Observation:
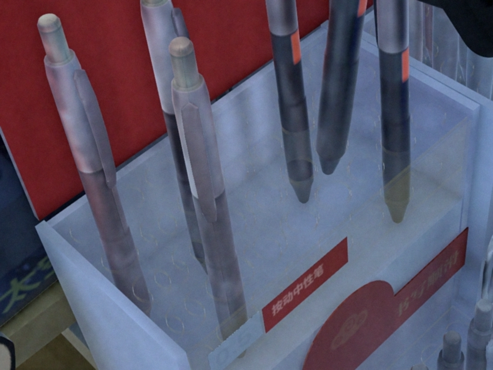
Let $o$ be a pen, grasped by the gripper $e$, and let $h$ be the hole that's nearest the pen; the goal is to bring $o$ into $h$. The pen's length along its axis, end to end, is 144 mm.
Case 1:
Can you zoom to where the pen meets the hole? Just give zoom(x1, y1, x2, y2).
zoom(250, 120, 410, 280)
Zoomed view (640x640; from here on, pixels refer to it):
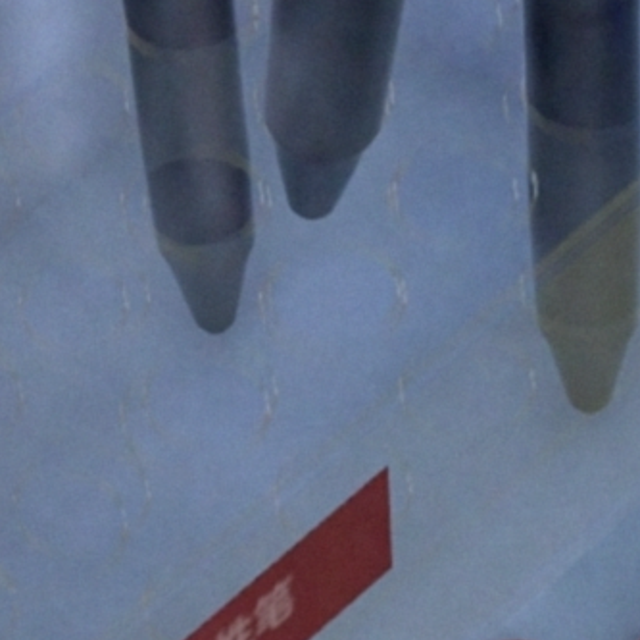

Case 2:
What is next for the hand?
Swing the pen's upper end 6 degrees left and 4 degrees away from the camera, pivoting on its leading end. Shift the pen 1.9 mm toward the camera. Then slide it straight in.
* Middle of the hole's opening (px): (333, 293)
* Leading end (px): (310, 209)
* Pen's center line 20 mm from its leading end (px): (329, 62)
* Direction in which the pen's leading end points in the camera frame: [0.00, 0.59, 0.81]
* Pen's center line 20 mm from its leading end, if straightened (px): (304, 49)
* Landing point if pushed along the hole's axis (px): (313, 277)
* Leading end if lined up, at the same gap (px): (330, 225)
